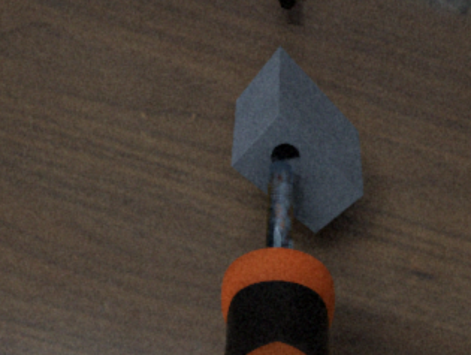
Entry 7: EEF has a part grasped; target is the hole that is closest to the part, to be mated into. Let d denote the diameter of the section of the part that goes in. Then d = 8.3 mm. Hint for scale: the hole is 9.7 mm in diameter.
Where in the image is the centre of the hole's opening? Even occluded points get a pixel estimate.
(285, 157)

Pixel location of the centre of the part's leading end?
(280, 172)

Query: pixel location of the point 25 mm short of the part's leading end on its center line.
(279, 227)

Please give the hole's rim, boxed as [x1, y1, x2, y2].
[271, 143, 300, 171]

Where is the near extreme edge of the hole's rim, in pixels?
(286, 143)

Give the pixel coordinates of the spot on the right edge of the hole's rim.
(300, 158)

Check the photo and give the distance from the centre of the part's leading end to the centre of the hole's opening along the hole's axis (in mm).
4

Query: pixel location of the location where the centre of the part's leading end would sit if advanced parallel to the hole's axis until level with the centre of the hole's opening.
(280, 163)

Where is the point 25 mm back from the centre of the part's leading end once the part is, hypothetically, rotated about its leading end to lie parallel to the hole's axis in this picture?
(279, 227)

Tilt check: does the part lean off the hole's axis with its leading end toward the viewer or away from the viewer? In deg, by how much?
0°

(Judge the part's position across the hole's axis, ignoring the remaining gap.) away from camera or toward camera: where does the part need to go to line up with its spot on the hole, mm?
toward camera, 2 mm

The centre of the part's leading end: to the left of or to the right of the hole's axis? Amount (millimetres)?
2 mm left

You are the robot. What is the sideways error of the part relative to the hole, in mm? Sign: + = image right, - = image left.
-2 mm
